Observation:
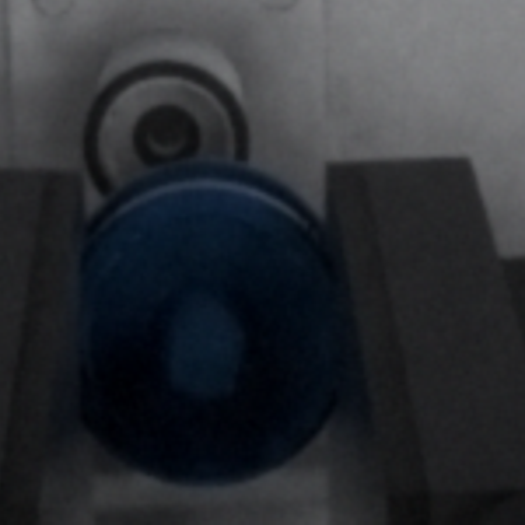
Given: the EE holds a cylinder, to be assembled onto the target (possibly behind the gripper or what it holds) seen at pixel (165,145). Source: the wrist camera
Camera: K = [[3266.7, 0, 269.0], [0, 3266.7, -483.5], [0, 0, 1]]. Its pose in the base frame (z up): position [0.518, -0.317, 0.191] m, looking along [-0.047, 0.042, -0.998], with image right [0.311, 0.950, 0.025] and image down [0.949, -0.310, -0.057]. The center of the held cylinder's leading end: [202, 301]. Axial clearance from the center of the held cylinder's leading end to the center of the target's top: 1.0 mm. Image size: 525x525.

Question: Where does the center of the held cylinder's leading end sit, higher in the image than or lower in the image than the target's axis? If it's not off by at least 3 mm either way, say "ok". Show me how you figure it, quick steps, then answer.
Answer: Leading end at [202, 301], target at [165, 145]
Gap along the axis ≈ 1.0 mm
Pushed straight on, it lands at [202, 297]
Its miss has a component of 152.2 px toward the bottom of the picture
Scale that way ≈ 20.02 px/mm
Offset = 152.2 / 20.02 = 7.6 mm
Final answer: Lower
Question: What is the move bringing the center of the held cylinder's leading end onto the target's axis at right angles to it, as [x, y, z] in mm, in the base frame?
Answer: [-7.8, 0.6, 0.0]
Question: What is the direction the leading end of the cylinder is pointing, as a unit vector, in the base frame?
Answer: [0.07, -0.02, -1.00]
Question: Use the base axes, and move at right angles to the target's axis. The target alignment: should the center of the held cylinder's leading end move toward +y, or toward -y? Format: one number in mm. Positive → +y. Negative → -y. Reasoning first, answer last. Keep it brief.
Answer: Move to the right ≈ -1.8 mm, along [0.31, 0.95, 0.00]
Move toward the bottom of the picture ≈ -7.6 mm, along [0.95, -0.31, 0.00]
y: -1.8 × 0.95 + -7.6 × -0.31 = 0.6 mm
Final answer: 0.6
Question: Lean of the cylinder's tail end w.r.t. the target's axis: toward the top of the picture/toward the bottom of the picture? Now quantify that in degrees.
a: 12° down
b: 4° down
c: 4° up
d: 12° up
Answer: c
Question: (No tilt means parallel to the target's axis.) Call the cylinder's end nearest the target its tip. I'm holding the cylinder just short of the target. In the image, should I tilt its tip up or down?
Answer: Up
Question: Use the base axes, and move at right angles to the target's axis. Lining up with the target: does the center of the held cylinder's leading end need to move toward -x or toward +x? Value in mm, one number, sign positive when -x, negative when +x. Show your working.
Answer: Move to the right ≈ -1.8 mm, along [0.31, 0.95, 0.00]
Move toward the bottom of the picture ≈ -7.6 mm, along [0.95, -0.31, 0.00]
x: -1.8 × 0.31 + -7.6 × 0.95 = -7.8 mm
Final answer: 7.8
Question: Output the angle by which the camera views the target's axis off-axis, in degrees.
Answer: 8
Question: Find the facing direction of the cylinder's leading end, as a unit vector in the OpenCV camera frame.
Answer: [-0.02, 0.13, 0.99]
